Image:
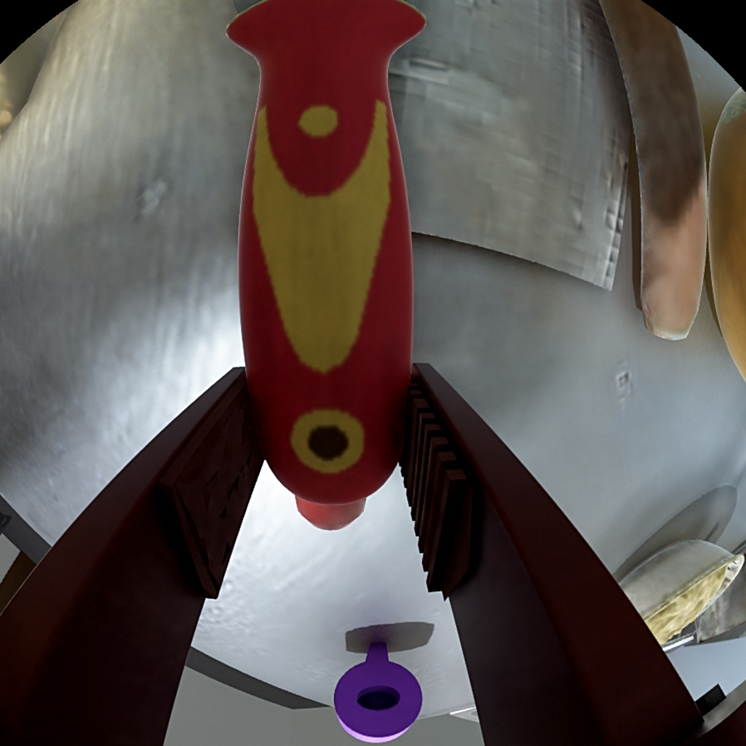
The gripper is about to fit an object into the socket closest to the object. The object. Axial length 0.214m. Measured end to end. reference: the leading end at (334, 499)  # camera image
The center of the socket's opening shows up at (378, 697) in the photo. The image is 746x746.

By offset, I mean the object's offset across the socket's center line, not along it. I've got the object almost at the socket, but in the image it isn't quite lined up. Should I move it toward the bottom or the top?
top

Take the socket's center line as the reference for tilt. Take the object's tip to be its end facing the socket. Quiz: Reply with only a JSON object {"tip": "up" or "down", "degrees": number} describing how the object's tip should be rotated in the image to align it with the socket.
{"tip": "up", "degrees": 8}

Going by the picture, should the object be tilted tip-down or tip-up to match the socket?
tip-up

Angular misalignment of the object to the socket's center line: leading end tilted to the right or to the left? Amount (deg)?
Right, 1°

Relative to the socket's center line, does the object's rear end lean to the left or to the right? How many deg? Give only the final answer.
Left, 1°
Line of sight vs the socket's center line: 14°

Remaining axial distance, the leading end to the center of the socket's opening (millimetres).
Unclear from nearly end-on: roughly 198 to 227 mm. A look from the side would help.
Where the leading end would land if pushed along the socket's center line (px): (349, 709)
